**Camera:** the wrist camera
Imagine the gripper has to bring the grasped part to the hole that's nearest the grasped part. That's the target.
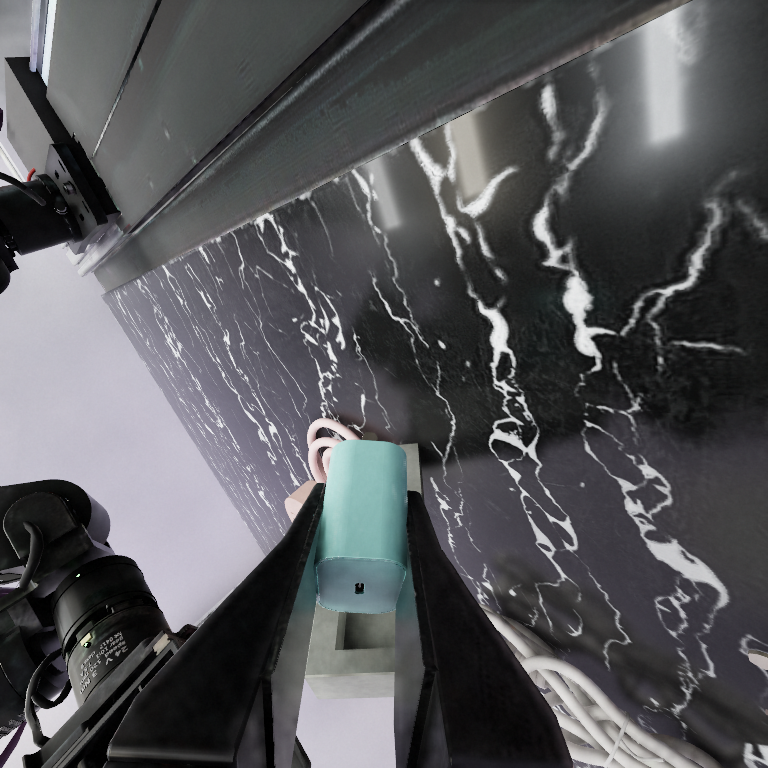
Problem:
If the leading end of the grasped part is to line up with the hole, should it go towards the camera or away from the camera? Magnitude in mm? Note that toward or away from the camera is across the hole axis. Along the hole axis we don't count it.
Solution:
0.0 mm
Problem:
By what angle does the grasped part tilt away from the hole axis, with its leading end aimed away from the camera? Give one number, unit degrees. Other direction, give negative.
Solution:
11.3
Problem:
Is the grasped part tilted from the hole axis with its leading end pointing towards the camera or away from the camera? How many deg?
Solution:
away, 11.3 degrees
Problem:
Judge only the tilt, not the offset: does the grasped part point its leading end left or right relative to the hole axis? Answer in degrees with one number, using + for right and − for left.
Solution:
-9.5
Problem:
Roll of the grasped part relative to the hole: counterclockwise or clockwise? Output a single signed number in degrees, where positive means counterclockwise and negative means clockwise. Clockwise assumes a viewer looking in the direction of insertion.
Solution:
-0.7
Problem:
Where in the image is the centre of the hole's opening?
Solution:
(373, 592)
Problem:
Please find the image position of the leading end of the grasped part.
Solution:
(361, 553)
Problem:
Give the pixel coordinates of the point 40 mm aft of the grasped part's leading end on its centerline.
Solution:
(366, 495)
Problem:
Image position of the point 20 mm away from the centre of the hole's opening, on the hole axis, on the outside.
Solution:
(365, 566)
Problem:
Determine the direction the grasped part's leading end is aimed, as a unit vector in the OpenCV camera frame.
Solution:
[-0.08, 0.74, 0.67]
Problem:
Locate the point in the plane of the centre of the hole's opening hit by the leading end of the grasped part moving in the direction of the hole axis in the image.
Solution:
(373, 592)
